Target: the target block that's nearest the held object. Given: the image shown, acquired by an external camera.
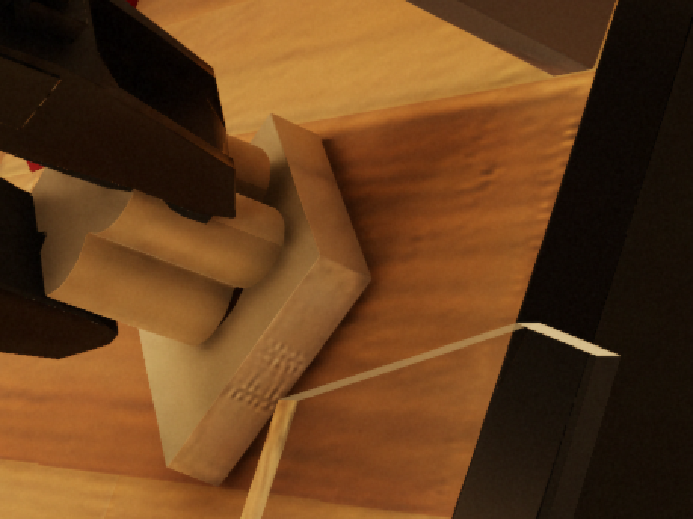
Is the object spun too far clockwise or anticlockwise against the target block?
clockwise
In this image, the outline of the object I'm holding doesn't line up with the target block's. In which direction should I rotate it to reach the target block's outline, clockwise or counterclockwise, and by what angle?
Counterclockwise, 11°.
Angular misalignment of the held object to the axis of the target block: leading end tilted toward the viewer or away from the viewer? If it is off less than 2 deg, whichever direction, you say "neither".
Away
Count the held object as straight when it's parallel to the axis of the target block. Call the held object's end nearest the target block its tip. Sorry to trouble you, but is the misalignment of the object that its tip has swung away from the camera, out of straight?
Yes
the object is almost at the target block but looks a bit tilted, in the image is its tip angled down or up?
its tip is angled up.
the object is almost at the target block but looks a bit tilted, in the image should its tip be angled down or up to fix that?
its tip should be angled down.
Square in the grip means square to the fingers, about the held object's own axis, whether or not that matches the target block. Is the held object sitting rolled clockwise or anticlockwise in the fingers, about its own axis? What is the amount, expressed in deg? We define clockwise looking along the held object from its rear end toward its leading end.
Anticlockwise, 1 deg
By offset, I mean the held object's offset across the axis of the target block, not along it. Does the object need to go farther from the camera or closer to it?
Farther from the camera, by 1.8 mm.
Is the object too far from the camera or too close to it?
Too close to the camera, by 1.8 mm.
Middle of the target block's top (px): [220, 284]
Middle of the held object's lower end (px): [226, 247]
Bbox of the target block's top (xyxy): [133, 105, 319, 475]
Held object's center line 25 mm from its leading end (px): [87, 194]
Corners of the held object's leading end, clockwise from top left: [264, 134], [291, 248], [189, 361], [167, 245]
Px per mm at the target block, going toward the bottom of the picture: 6.6
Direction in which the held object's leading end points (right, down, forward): [0.77, 0.32, 0.55]
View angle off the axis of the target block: 67 deg
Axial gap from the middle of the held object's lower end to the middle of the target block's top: 2.2 mm
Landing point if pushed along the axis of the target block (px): [239, 252]
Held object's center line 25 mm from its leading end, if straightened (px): [83, 183]
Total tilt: 8 deg
